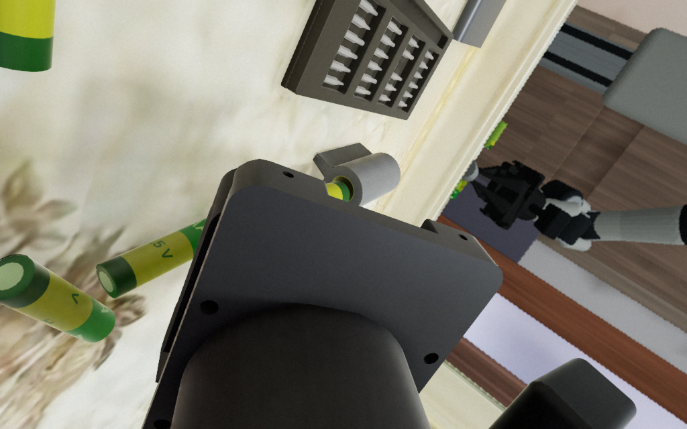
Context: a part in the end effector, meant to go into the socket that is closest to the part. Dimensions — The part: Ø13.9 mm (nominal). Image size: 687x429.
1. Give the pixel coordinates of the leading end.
x=339, y=193

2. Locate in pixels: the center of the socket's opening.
x=342, y=189

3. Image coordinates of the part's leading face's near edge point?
x=349, y=189

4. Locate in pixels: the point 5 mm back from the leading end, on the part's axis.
x=334, y=195

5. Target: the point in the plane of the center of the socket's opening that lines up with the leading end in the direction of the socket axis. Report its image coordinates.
x=345, y=191

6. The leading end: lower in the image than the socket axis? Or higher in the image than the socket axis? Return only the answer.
Lower

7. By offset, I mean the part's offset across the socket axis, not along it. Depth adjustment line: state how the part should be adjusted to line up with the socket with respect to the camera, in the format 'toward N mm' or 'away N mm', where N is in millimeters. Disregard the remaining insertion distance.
away 1.8 mm

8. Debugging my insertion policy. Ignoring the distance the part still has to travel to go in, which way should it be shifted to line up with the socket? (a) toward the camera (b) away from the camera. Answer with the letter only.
b
